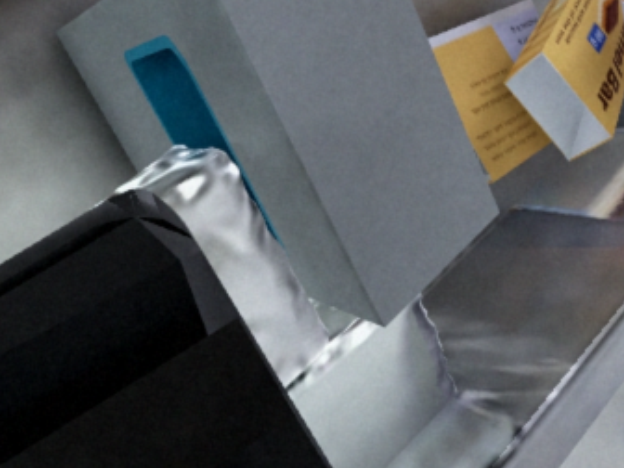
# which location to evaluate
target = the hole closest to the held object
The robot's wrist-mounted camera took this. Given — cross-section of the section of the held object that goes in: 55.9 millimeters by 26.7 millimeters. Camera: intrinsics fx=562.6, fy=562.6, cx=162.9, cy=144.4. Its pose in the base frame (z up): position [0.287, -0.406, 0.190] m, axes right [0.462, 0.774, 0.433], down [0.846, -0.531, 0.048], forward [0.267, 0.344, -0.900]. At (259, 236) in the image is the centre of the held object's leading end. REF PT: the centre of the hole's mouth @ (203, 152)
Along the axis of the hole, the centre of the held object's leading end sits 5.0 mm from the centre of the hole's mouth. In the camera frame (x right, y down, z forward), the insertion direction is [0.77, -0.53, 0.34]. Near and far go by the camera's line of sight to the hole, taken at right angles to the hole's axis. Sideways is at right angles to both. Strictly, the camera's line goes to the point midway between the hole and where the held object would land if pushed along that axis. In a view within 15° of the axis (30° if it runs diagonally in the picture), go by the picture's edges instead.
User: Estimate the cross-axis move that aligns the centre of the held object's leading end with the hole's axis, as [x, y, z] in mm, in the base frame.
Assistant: [-19.5, 0.0, -17.4]

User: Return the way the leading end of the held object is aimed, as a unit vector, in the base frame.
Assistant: [-0.02, 1.00, 0.04]

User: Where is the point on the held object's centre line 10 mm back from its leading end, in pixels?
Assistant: (228, 262)

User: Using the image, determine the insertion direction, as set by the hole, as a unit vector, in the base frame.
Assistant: [0.00, 1.00, 0.00]

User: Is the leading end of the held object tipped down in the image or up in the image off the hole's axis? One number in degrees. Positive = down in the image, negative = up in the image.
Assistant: 0

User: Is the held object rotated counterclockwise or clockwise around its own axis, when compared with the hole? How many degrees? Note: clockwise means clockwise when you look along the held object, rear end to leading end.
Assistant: Clockwise, 1°

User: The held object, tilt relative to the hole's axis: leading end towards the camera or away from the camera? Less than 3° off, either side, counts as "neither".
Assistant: neither

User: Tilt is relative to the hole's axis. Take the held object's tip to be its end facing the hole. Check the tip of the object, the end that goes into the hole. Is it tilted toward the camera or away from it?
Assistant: Toward the camera

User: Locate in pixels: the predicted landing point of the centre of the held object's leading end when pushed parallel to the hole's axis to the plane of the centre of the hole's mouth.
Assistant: (273, 224)

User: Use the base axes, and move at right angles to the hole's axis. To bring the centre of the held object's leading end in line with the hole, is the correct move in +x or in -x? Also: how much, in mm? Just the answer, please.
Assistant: -x, 20 mm

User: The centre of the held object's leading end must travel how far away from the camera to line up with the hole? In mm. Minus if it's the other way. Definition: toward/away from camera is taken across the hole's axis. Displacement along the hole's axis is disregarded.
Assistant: 7

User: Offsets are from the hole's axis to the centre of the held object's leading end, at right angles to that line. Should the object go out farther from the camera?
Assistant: Yes

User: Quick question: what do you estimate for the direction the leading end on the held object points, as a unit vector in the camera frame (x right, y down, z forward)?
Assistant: [0.78, -0.55, 0.31]
